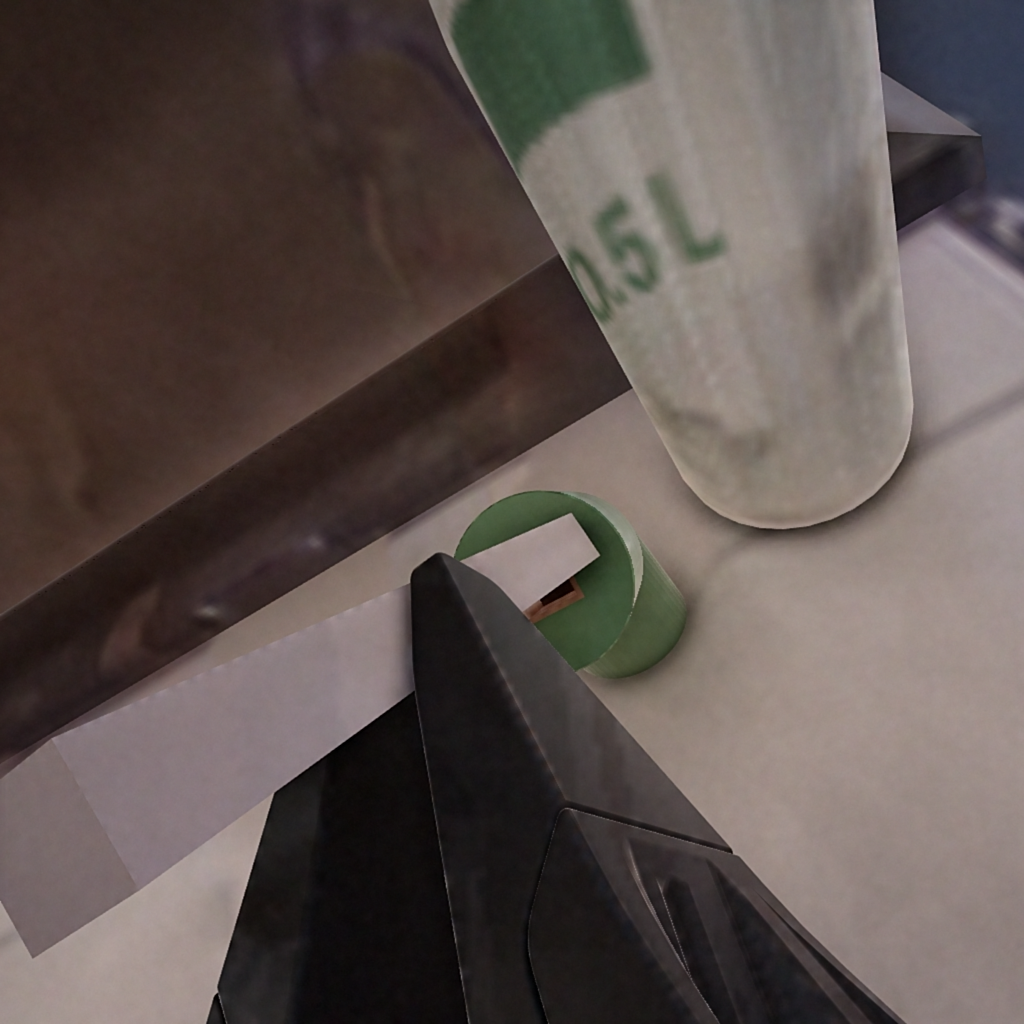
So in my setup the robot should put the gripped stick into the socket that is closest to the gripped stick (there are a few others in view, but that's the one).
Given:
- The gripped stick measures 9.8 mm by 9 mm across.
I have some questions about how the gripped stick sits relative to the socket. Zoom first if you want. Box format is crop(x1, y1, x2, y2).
crop(420, 400, 710, 690)
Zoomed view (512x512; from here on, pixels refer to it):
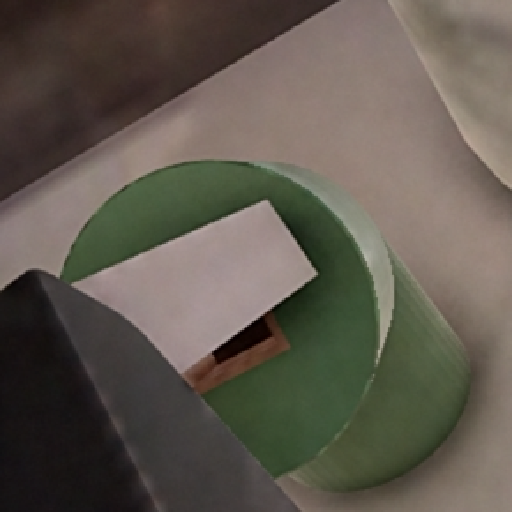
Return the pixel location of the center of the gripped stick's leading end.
x=253, y=262
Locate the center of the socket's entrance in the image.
x=211, y=325
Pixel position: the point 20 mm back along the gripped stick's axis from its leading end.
x=191, y=298
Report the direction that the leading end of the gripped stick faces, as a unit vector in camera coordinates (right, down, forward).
[0.33, -0.11, 0.94]
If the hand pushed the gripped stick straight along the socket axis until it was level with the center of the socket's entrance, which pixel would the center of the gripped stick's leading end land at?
x=257, y=260
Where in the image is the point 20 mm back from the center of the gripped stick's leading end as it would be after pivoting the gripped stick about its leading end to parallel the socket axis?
x=222, y=278
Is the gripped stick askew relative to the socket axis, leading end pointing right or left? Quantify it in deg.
Right, 8 degrees
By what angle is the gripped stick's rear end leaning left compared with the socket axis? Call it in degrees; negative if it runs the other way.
8
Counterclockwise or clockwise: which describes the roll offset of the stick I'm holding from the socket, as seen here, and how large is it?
Counterclockwise, 6°.
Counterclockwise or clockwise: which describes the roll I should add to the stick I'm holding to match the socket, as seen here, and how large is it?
Clockwise, 6°.
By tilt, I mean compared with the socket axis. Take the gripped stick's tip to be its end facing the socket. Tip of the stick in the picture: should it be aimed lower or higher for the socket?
lower
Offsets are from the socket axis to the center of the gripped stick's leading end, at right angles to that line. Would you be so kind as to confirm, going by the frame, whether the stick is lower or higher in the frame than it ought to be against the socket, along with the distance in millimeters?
Higher, 6.8 mm
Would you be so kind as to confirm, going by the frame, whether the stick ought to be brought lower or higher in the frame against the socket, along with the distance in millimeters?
Lower, 6.8 mm
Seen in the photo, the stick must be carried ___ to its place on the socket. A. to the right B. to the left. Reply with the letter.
B
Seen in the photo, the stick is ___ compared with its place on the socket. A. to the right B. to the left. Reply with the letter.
A
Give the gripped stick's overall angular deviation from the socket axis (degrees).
10 degrees
